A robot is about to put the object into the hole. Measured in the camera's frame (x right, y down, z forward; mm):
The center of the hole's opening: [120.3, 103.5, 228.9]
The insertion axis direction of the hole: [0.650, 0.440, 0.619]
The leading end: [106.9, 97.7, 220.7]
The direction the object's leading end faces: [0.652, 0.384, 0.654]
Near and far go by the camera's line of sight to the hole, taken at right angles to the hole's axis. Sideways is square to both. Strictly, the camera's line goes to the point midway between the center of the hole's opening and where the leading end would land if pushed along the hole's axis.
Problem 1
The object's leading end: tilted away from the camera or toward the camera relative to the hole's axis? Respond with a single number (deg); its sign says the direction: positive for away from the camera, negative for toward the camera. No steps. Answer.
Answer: 2
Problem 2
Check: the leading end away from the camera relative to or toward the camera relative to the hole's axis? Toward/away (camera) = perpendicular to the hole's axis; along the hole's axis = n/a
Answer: away
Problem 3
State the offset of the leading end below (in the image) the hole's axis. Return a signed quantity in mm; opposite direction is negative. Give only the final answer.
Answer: 2
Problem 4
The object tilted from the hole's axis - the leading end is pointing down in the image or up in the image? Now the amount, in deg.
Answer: 3° up
